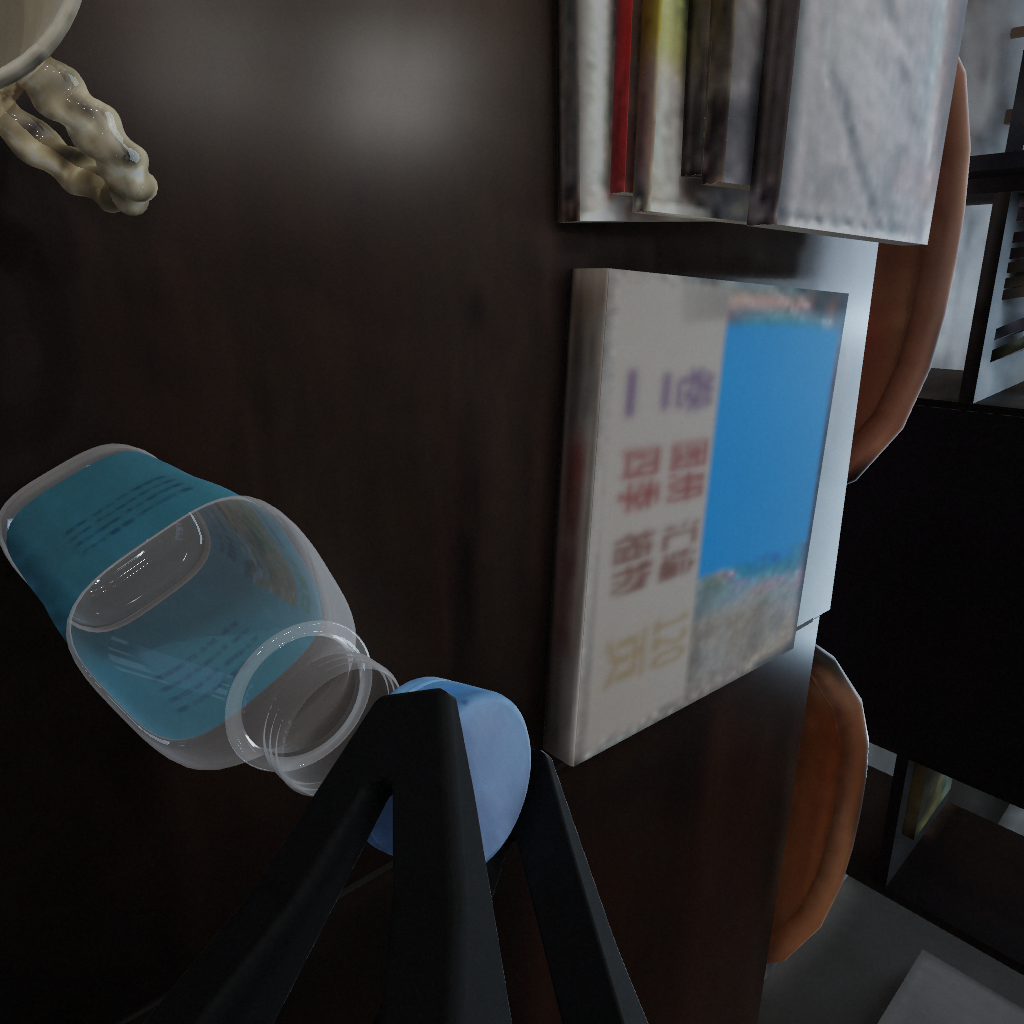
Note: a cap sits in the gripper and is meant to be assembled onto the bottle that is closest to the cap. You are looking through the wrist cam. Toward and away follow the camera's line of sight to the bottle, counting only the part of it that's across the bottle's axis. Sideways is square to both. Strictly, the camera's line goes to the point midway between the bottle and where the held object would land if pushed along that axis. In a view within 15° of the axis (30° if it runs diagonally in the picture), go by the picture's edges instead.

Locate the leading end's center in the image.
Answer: (414, 761)
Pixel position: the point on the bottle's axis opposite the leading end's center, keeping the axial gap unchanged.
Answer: (387, 765)
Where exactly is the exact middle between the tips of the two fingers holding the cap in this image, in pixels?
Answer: (470, 724)
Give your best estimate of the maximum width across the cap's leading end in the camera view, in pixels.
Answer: 182 px
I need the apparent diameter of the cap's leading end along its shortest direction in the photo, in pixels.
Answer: 114 px
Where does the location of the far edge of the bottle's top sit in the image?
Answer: (385, 761)
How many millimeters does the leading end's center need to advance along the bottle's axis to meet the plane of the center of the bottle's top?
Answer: 13.8 mm
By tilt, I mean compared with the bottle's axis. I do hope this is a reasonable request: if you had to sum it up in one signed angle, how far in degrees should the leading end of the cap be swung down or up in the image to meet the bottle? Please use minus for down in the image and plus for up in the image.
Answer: +13°
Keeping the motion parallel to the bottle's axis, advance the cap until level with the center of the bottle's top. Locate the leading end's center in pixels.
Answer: (372, 728)
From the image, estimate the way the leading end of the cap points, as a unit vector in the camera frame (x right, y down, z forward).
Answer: [-0.78, -0.03, 0.62]
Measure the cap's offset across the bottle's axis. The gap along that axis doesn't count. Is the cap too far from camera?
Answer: Yes
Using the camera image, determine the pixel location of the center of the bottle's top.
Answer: (346, 731)
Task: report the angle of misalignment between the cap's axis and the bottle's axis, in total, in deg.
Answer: 13°
